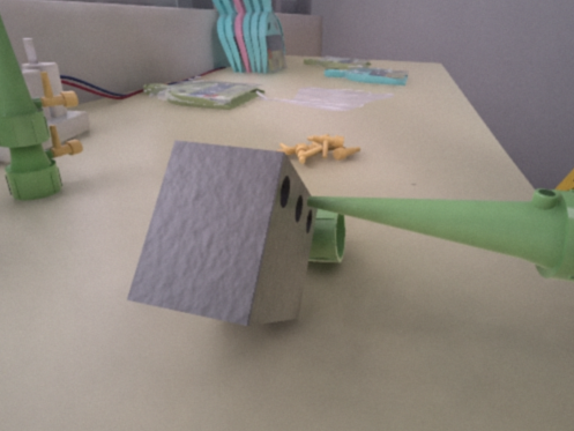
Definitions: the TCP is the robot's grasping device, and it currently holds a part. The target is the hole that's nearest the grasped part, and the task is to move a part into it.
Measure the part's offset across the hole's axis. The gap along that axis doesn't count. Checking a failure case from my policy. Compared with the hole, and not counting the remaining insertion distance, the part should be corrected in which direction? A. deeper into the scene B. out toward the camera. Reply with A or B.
B
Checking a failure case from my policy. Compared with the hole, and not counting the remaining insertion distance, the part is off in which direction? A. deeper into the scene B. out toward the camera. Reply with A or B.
A
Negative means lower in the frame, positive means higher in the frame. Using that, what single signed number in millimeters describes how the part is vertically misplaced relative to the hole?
+3.3 mm
